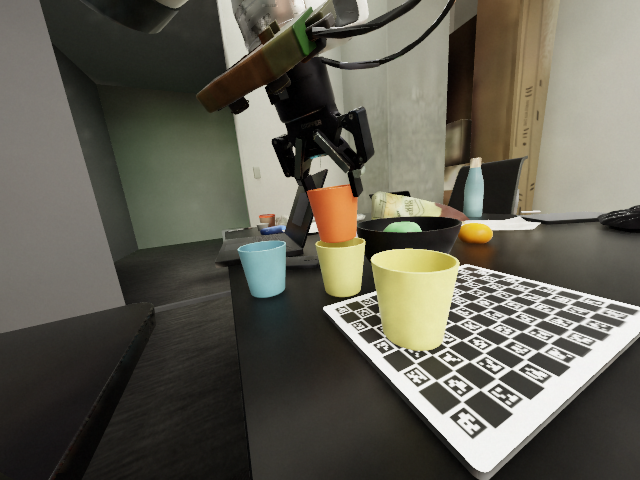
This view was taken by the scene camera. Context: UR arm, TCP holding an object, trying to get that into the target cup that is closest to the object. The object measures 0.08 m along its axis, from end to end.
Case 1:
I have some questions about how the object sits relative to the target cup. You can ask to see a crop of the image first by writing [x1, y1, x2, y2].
[300, 150, 400, 250]
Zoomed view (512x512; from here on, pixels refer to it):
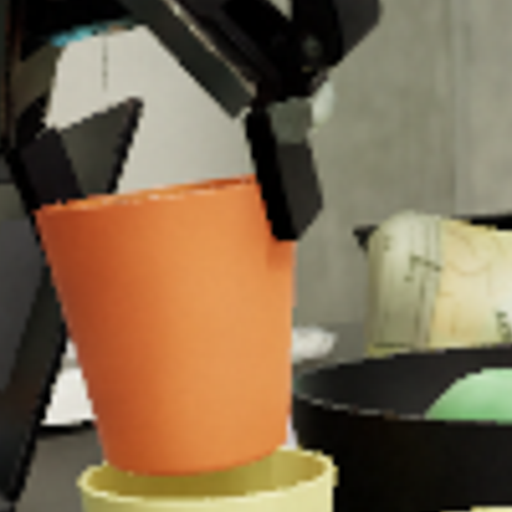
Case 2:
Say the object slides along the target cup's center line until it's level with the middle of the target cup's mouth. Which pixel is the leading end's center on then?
(197, 463)
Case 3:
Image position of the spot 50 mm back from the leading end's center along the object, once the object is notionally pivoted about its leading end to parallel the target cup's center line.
(186, 290)
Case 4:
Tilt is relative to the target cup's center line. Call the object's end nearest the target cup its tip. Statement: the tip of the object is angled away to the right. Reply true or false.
true
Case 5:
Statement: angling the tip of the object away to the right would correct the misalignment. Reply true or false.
false
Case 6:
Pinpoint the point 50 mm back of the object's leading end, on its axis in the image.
(176, 292)
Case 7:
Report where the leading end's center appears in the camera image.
(196, 450)
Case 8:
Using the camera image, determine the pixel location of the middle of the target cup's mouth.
(205, 470)
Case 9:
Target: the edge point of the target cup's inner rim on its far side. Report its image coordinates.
(203, 447)
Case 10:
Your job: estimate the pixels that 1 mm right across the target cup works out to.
3.3
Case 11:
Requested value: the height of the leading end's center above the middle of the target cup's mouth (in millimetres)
4 mm
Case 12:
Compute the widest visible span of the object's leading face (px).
183 px
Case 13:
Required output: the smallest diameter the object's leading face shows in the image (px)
48 px
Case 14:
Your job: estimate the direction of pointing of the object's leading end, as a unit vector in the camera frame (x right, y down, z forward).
[0.14, 0.95, 0.26]
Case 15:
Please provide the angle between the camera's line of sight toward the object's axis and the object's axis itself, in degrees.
75°
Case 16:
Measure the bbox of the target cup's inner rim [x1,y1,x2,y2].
[86, 446, 326, 500]
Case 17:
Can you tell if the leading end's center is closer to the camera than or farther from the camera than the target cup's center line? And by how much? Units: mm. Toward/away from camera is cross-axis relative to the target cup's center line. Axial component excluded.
Can't tell exactly from this view: somewhere between 10 mm closer and 20 mm farther. I'd look again from closer, or from another side.
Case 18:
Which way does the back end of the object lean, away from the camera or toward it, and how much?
Toward the camera, 4 degrees.
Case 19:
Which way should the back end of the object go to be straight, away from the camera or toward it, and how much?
Away from the camera, 4 degrees.
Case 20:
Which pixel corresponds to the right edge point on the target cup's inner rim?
(326, 463)
